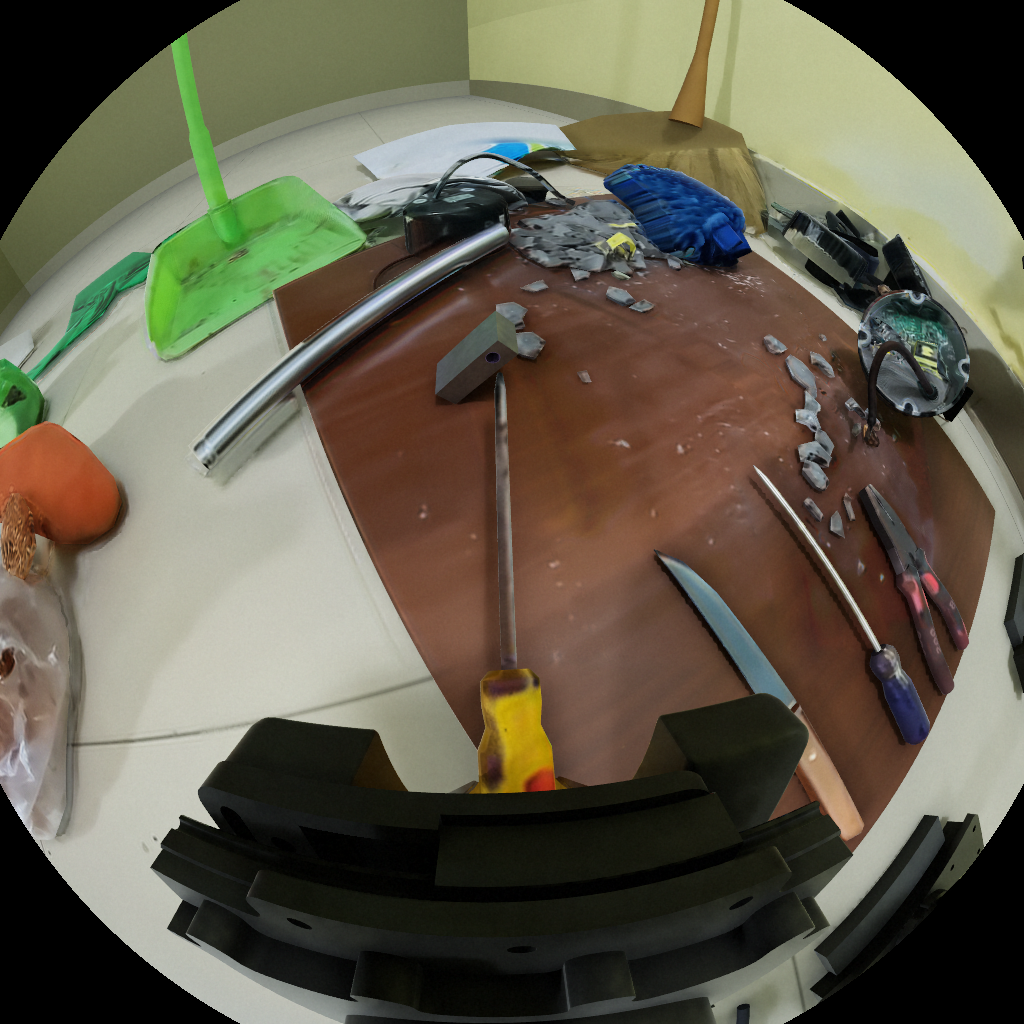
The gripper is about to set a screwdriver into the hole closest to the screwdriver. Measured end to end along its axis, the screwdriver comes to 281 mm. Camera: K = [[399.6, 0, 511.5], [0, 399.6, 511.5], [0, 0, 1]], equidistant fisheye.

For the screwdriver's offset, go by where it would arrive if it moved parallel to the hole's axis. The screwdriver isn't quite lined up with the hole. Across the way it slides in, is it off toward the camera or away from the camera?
toward

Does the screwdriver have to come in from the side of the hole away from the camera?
No

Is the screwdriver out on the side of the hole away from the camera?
No

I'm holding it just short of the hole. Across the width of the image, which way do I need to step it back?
To the left.

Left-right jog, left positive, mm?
3.2 mm

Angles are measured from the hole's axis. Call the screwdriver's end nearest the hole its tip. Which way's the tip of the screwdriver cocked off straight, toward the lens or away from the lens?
Toward

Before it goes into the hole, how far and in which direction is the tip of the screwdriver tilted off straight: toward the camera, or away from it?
2° toward the camera

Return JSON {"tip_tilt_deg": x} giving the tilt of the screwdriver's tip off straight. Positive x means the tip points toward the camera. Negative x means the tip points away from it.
{"tip_tilt_deg": 2}
